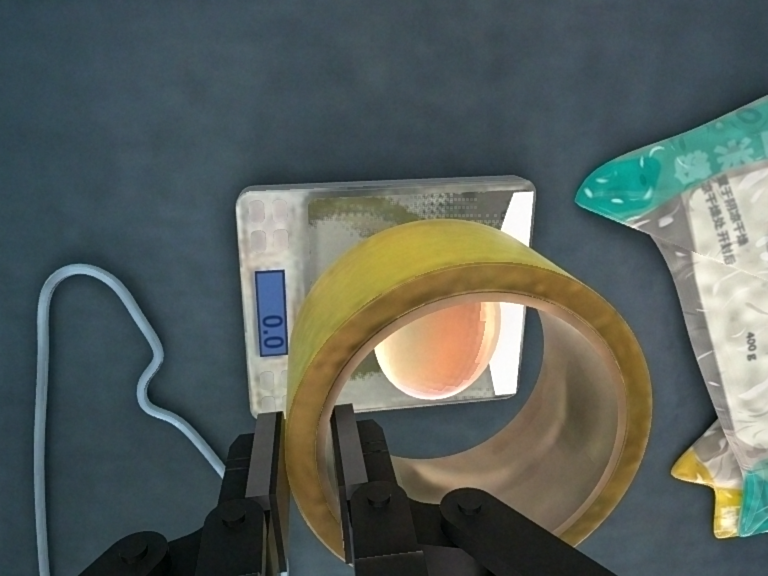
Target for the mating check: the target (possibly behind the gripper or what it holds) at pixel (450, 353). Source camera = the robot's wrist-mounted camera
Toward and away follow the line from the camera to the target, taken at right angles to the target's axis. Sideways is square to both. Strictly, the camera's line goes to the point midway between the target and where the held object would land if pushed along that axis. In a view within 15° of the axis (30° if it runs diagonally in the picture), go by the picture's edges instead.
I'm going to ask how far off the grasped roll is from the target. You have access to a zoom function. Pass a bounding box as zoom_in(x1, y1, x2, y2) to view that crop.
zoom_in(250, 176, 650, 576)
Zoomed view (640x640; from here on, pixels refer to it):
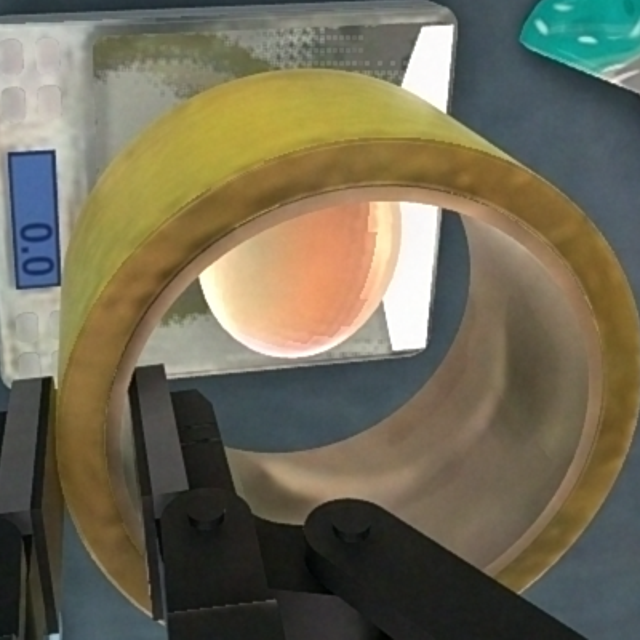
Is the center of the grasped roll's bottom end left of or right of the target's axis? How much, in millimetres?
left, 6 mm
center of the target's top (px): (321,283)
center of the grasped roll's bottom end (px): (294,295)
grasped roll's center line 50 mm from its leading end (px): (358,420)
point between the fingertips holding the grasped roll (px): (94,441)
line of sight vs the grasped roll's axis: 28°
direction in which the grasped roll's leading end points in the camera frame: [-0.14, -0.31, 0.94]
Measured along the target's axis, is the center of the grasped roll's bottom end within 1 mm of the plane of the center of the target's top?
no
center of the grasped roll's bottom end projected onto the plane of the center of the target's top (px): (290,288)
